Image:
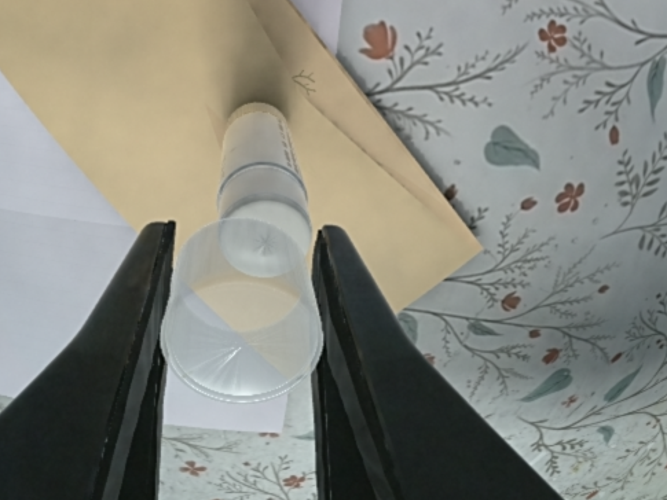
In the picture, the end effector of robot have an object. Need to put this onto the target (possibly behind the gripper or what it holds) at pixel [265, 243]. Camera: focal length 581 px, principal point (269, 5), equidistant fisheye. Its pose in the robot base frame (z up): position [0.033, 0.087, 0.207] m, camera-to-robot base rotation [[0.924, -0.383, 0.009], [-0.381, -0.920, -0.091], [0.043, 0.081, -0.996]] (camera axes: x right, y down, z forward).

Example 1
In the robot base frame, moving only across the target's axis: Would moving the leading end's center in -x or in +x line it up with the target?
+x
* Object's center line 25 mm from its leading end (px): (241, 345)
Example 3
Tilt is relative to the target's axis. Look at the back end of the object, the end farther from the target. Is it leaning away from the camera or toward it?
Toward it
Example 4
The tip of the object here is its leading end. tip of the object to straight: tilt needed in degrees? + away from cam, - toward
-6°
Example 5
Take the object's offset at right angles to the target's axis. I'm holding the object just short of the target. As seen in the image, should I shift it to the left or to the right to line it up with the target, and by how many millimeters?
To the right, 5.6 mm
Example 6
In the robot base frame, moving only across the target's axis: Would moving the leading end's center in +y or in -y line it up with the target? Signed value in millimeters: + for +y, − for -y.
-8.5
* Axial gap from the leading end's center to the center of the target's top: 27.3 mm
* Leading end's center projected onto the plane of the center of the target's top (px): (241, 218)
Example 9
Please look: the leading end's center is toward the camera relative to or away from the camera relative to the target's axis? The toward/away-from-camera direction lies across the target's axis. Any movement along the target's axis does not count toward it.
Toward
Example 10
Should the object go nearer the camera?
No
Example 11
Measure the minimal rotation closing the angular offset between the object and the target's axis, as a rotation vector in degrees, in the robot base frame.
[5, -2, 0]
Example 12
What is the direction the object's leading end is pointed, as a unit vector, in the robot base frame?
[-0.04, -0.09, -1.00]
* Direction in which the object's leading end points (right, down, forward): [-0.05, 0.02, 1.00]
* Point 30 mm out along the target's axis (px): (271, 313)
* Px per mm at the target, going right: 4.2
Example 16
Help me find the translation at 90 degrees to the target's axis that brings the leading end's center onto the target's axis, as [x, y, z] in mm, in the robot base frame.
[2.7, -8.5, 0.0]
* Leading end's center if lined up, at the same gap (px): (271, 305)
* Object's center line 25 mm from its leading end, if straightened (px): (241, 357)
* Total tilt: 6°
